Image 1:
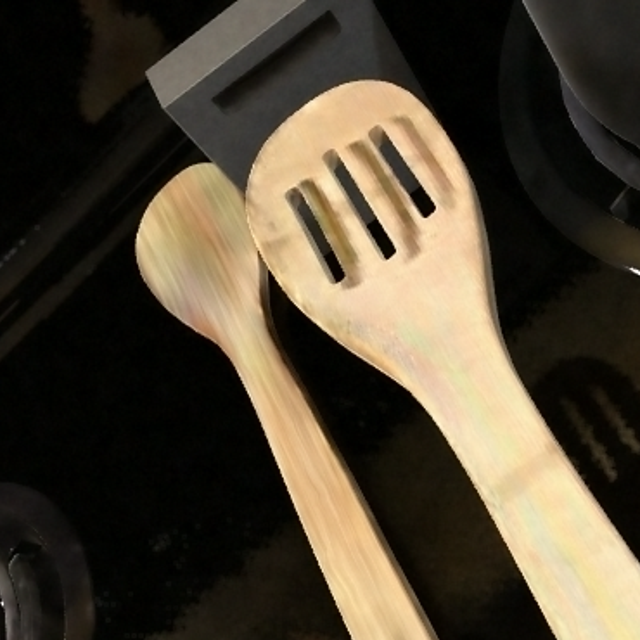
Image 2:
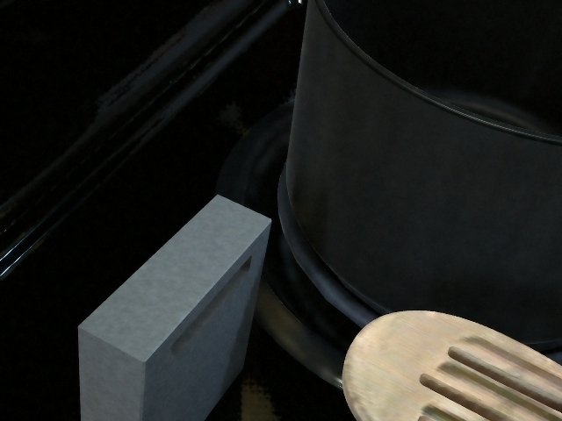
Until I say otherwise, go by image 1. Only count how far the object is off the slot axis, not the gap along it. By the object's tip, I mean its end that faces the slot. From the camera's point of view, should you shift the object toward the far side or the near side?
The far side
